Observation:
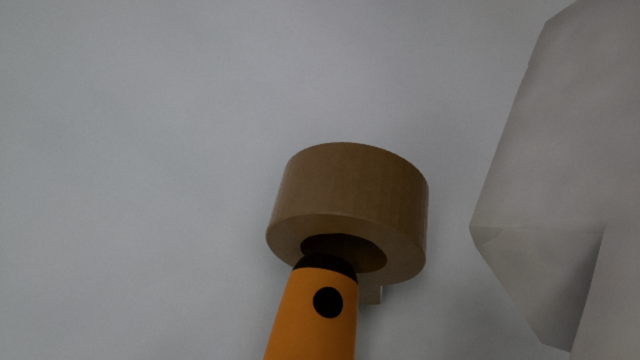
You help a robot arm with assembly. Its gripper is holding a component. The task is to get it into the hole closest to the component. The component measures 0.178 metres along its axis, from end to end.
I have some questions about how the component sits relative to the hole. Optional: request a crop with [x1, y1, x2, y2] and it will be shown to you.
[260, 180, 440, 360]
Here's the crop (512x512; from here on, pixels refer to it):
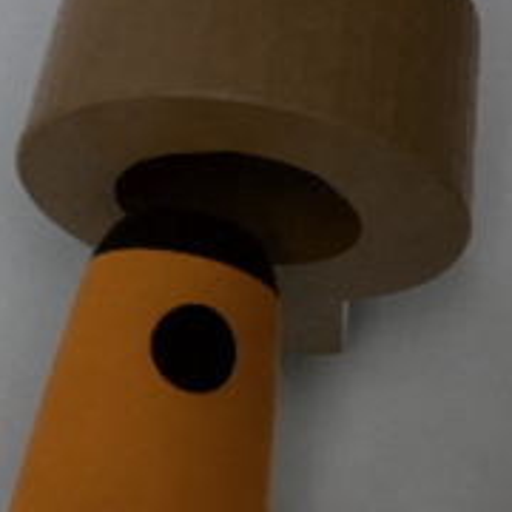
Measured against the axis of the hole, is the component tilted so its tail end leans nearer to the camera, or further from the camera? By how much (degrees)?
0°
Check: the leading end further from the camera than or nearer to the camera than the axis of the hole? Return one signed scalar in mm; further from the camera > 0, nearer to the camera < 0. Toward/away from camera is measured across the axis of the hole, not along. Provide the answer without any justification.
5.9
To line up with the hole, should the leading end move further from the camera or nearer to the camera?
nearer
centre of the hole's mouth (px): [236, 213]
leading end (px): [191, 238]
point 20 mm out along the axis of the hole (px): [205, 393]
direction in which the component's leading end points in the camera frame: [0.19, -0.81, 0.55]
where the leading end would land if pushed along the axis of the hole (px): [193, 226]
